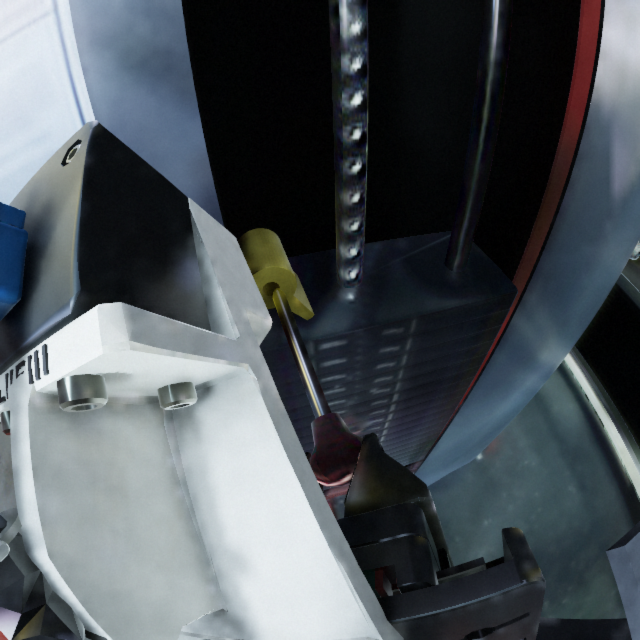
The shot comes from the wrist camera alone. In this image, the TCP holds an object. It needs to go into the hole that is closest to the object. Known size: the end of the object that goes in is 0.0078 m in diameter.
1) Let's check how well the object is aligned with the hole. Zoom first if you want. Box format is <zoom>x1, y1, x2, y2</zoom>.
<zoom>210, 250, 310, 350</zoom>
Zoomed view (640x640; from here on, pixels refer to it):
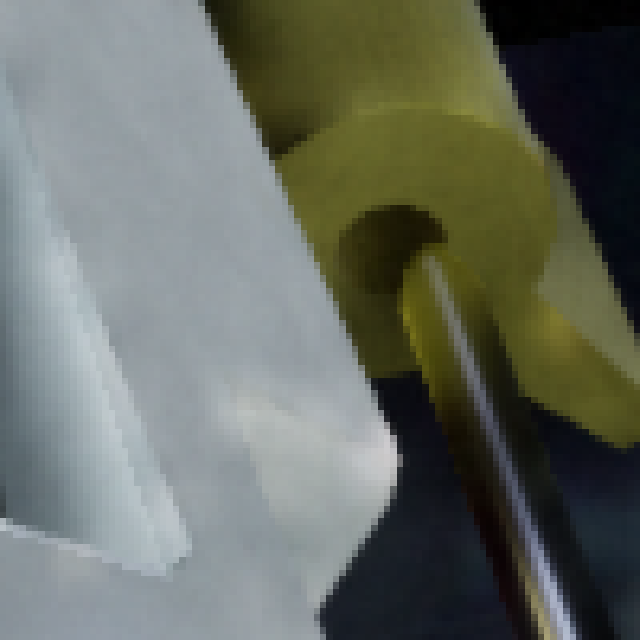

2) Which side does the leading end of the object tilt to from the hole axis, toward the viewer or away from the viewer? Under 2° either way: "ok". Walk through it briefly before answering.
Leading end at (428, 260)
30 mm back along its center line: (511, 489)
If it were straight, that would be at (501, 476)
The difference has a component of 15.8 px away from the viewer
At about 7.74 px/mm, that's 15.8 / 7.74 = 2.0 mm
Its rear end leans asin(2.0 / 30) = 4° that way, so its leading end points toward the viewer
Answer: Toward

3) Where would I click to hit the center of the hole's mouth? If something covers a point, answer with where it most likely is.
(390, 250)

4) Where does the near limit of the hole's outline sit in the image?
(376, 208)

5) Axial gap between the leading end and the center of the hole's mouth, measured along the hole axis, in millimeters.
3.0 mm

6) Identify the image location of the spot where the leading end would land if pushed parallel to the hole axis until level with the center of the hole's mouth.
(421, 241)

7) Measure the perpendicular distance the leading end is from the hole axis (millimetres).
3.2
